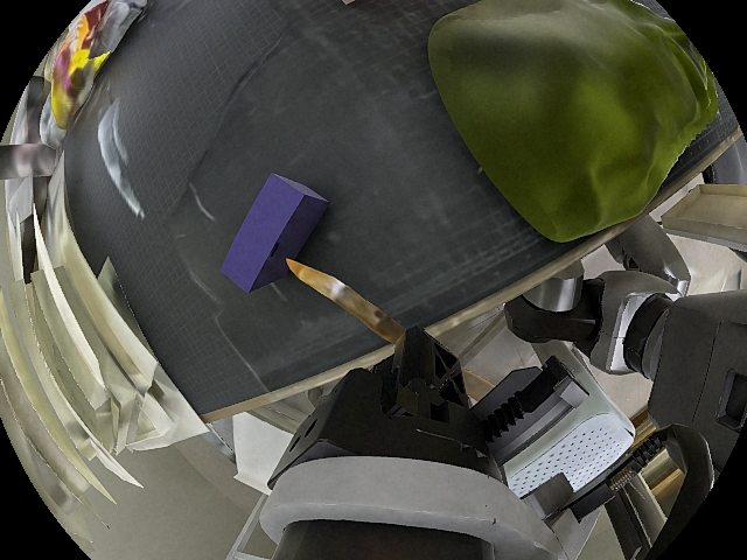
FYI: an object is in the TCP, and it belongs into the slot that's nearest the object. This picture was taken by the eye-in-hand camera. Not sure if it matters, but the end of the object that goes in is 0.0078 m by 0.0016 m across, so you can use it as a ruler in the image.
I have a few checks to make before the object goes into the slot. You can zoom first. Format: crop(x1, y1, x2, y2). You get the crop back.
crop(240, 200, 360, 320)
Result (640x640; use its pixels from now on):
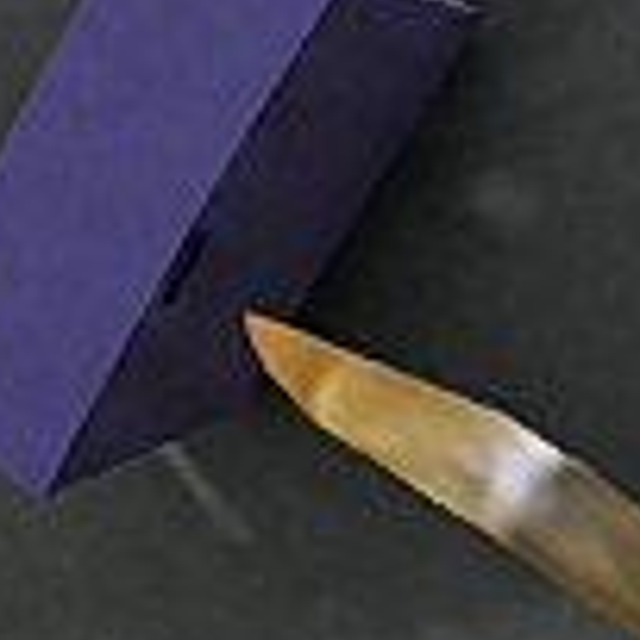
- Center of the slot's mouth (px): (184, 269)
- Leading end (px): (243, 317)
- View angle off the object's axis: 75 degrees
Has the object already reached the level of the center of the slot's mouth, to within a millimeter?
No
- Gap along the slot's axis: 7.5 mm
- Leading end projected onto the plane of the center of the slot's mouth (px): (187, 275)
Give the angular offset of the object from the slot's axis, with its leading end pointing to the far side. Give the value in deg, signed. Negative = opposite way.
-1
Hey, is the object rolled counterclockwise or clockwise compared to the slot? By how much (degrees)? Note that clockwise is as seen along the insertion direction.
Can't tell exactly from this view: probably between 14 degrees clockwise and 25 degrees counterclockwise. A closer look or another angle would help.
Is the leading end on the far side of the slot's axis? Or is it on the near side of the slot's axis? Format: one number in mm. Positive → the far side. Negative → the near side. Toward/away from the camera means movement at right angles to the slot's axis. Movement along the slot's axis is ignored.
1.9
